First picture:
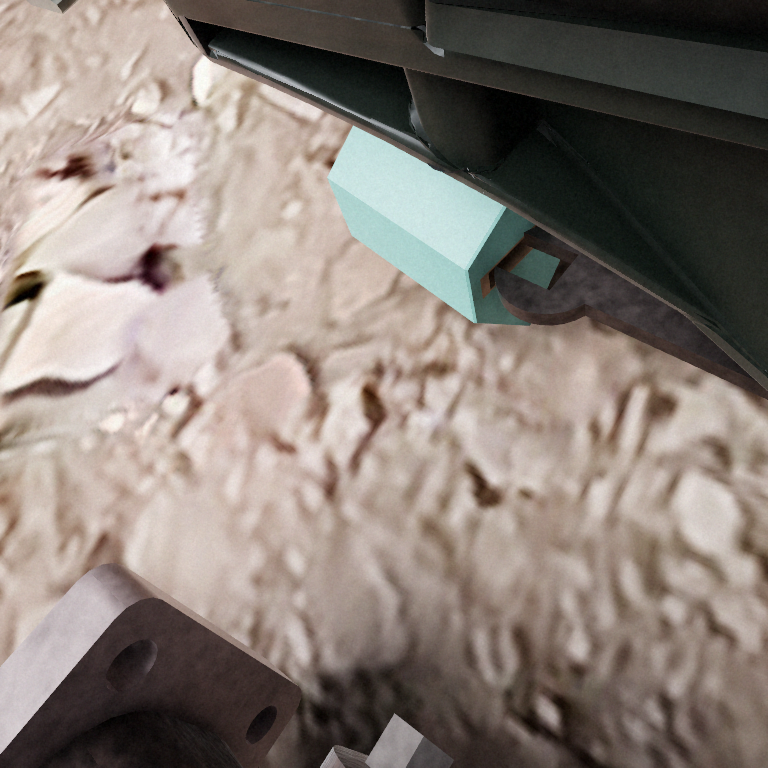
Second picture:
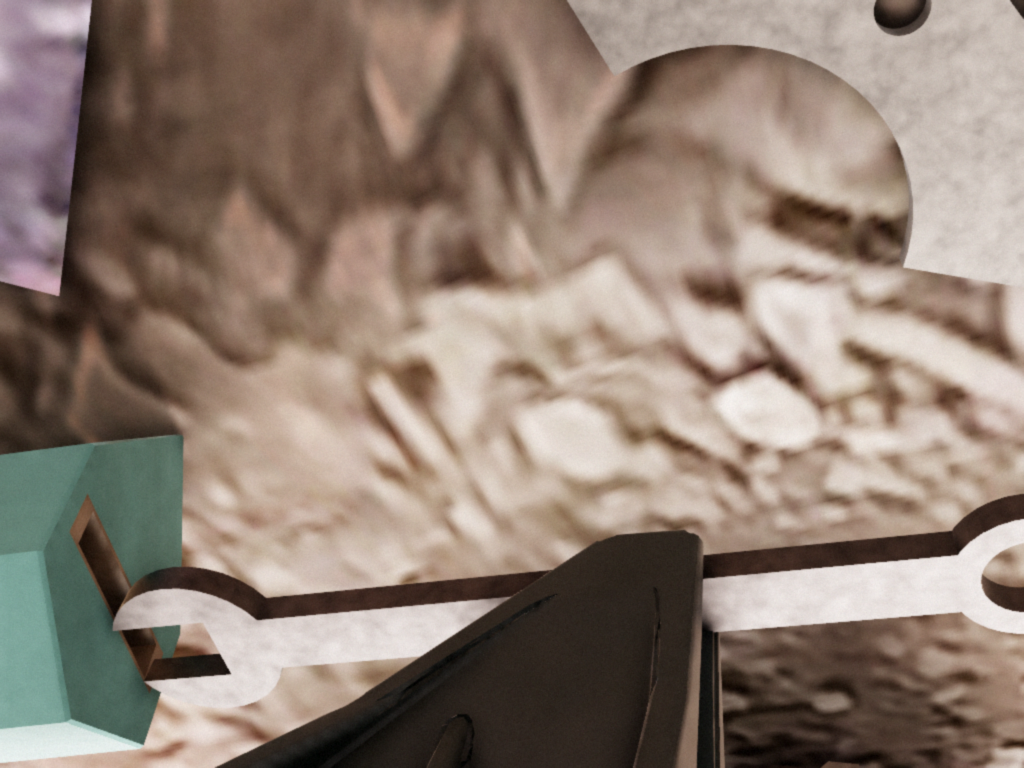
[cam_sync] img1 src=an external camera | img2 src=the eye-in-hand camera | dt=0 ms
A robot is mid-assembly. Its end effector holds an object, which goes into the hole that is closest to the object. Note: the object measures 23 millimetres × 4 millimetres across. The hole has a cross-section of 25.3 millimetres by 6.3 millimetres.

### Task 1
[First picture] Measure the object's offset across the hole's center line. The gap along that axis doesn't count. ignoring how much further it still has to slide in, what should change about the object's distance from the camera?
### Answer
make it farther

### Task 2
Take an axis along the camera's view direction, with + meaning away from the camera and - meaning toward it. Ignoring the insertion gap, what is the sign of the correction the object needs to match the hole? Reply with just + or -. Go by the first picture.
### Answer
+

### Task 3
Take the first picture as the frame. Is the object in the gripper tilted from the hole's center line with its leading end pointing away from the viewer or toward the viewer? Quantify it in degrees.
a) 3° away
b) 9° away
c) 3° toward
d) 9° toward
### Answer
a

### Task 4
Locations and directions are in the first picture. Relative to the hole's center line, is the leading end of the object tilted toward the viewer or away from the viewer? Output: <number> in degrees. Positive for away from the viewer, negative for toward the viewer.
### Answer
3

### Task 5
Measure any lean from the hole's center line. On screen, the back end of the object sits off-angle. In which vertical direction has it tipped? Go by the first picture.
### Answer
Up

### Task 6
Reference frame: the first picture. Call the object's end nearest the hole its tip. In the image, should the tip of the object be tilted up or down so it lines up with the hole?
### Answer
up

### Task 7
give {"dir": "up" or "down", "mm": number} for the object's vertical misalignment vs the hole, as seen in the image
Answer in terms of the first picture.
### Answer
{"dir": "down", "mm": 4.0}

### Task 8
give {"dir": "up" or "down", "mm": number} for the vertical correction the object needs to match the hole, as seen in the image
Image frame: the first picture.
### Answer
{"dir": "up", "mm": 4.0}
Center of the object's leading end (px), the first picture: (510,255)
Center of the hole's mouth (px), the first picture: (528,242)
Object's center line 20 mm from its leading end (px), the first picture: (594,291)
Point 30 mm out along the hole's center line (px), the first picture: (647,315)
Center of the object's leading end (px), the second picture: (134,645)
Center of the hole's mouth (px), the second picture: (119,596)
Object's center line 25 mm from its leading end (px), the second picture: (302,630)
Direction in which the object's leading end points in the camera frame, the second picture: [-0.96, 0.13, 0.24]
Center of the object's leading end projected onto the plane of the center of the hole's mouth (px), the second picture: (129,646)
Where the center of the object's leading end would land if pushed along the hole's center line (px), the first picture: (508,253)

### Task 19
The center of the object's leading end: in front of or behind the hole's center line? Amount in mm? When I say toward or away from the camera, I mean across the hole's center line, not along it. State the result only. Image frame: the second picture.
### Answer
2.1 mm behind

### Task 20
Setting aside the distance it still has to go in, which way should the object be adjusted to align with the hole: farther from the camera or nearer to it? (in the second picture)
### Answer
Nearer

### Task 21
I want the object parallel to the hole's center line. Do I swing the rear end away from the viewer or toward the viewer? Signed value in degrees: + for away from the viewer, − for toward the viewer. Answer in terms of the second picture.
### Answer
8

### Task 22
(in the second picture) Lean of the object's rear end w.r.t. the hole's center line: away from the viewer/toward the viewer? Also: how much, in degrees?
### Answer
8° toward
